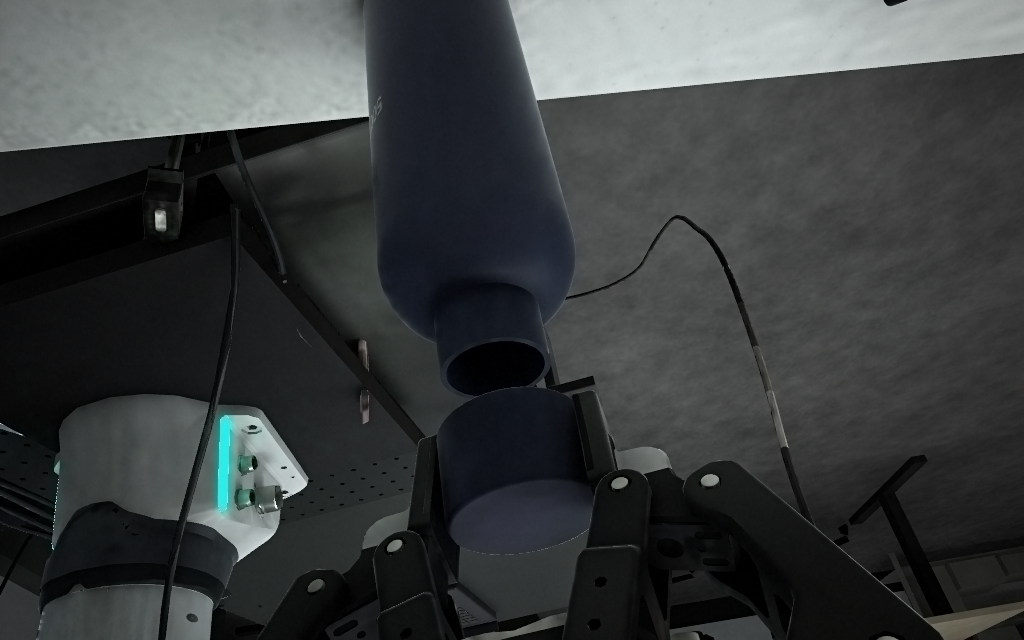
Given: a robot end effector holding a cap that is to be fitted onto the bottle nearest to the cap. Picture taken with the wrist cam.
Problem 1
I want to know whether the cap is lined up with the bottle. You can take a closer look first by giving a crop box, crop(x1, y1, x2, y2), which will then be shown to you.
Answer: crop(310, 170, 750, 610)
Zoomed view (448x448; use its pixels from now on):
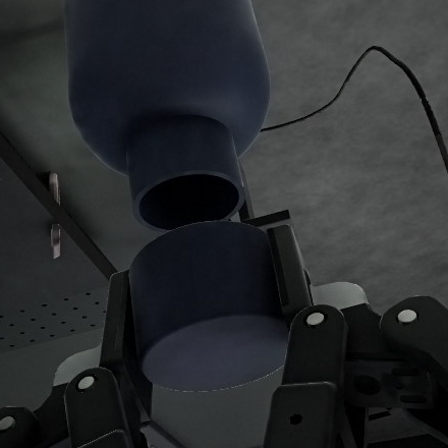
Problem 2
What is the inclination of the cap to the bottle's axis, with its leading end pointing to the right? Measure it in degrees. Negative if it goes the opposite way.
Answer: -1
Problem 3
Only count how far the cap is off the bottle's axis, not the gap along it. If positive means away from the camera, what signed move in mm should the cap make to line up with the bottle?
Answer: +14.5 mm
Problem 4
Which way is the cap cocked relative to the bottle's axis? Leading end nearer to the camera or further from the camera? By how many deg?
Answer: Further, 5 degrees
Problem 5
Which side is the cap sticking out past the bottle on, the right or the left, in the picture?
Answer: right
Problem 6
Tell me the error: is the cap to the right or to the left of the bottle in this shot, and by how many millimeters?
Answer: To the right, 1.4 millimeters
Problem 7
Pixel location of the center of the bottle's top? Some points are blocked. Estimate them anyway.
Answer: [189, 203]
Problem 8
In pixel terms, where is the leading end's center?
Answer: [204, 264]
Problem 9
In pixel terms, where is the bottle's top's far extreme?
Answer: [194, 232]
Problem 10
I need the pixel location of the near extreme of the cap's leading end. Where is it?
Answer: [196, 220]
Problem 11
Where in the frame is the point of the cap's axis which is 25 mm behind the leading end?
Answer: [219, 345]
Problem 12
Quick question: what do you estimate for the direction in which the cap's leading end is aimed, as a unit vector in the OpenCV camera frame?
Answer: [-0.16, -0.74, 0.65]
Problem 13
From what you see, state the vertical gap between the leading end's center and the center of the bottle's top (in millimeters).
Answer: 29.7 mm
